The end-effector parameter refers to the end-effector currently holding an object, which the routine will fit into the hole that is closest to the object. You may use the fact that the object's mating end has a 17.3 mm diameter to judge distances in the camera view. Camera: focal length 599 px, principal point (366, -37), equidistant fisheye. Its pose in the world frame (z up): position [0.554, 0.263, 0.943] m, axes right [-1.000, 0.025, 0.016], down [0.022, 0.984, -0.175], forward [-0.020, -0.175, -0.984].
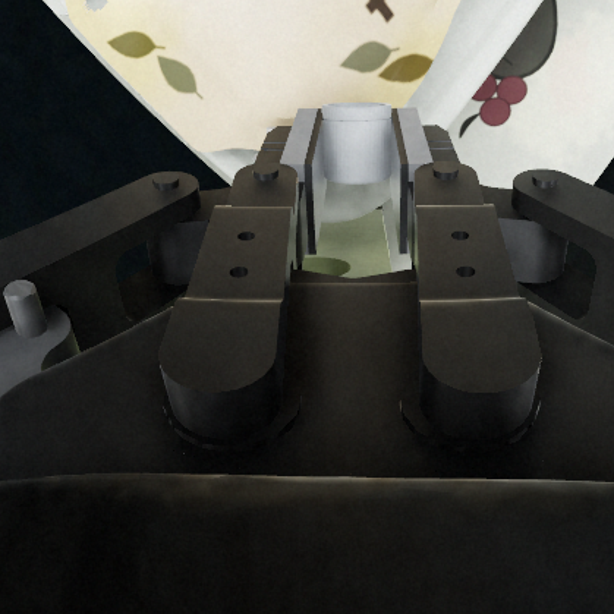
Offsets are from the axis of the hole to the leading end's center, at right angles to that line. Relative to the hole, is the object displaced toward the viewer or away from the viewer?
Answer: Toward the viewer
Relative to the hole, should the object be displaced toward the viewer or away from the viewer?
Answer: Away from the viewer
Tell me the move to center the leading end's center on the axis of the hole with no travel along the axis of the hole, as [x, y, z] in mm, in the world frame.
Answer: [11.1, -0.2, -3.6]
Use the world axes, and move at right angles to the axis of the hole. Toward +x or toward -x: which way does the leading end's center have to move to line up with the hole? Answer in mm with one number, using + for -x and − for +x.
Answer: -11
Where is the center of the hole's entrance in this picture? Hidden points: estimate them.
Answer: (316, 267)
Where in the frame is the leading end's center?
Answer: (357, 178)
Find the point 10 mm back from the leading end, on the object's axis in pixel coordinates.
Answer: (357, 139)
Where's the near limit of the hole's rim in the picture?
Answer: (315, 278)
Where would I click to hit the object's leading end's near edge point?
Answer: (358, 185)
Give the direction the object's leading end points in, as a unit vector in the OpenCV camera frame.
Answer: [0.01, 0.99, -0.16]
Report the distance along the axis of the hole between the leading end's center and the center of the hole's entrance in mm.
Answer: 25 mm
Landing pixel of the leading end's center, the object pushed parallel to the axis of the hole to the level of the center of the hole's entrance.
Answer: (358, 271)
